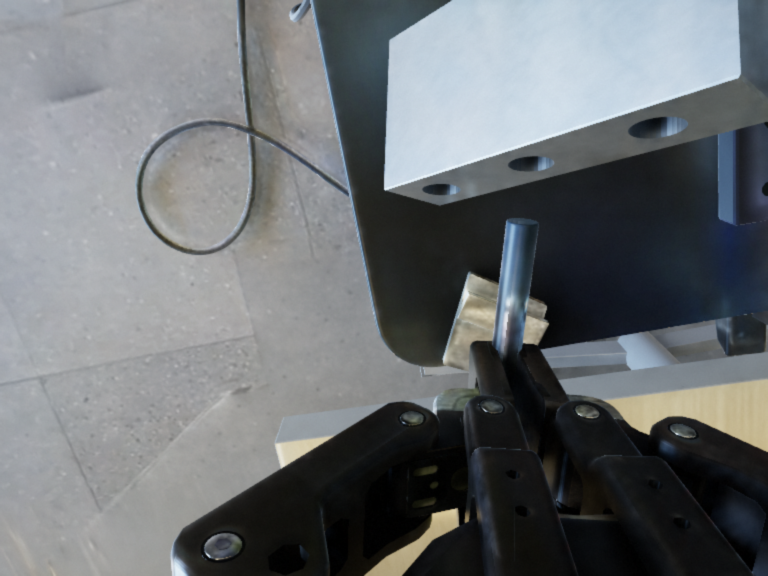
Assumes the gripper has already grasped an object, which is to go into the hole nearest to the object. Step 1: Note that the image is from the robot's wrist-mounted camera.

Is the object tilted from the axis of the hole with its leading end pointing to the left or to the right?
right

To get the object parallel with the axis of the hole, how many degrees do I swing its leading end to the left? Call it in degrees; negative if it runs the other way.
6.7

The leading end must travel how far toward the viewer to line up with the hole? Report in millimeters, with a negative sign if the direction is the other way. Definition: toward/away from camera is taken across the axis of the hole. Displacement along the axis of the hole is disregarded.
-2

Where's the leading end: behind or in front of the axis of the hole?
in front

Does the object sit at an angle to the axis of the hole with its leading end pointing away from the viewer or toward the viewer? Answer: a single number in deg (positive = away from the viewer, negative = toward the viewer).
-25.8

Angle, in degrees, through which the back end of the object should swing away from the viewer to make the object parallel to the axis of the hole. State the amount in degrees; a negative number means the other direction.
-25.8
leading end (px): (522, 221)
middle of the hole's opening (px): (530, 164)
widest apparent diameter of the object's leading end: 33 px
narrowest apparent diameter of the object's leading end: 7 px
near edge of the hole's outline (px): (531, 156)
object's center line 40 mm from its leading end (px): (505, 358)
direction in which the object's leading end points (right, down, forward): [0.04, -0.94, -0.34]
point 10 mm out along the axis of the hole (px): (530, 200)
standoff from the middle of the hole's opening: 16 mm
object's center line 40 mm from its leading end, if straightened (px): (521, 375)
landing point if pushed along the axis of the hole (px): (523, 162)
